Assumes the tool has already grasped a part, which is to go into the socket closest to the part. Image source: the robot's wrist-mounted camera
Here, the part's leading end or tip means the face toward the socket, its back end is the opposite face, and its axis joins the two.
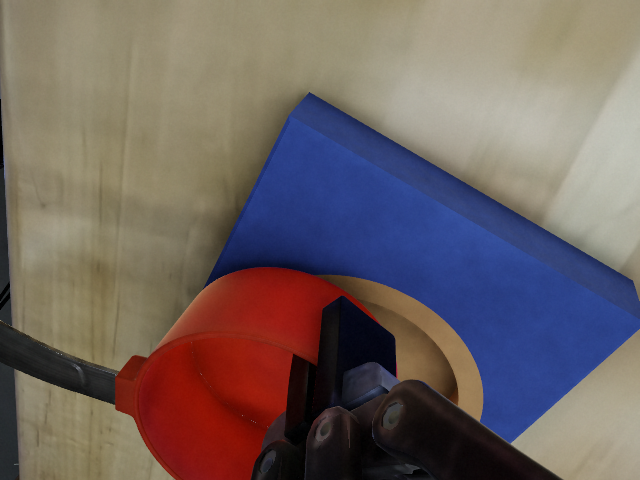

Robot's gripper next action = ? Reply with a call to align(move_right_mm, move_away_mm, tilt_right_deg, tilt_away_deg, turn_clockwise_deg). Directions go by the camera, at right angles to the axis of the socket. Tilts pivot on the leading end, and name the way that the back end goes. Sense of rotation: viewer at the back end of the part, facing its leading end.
align(20.8, 6.8, -1, 0, 0)
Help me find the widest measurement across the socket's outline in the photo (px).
222
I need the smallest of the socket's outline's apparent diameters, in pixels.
160
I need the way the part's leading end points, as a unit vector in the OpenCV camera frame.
[0.24, -0.49, 0.84]
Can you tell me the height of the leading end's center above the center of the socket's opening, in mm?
3.4
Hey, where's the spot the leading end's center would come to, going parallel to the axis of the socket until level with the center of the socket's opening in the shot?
(292, 349)
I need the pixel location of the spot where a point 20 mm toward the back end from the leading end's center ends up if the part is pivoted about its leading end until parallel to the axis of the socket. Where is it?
(269, 400)
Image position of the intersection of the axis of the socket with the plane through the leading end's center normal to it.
(343, 394)
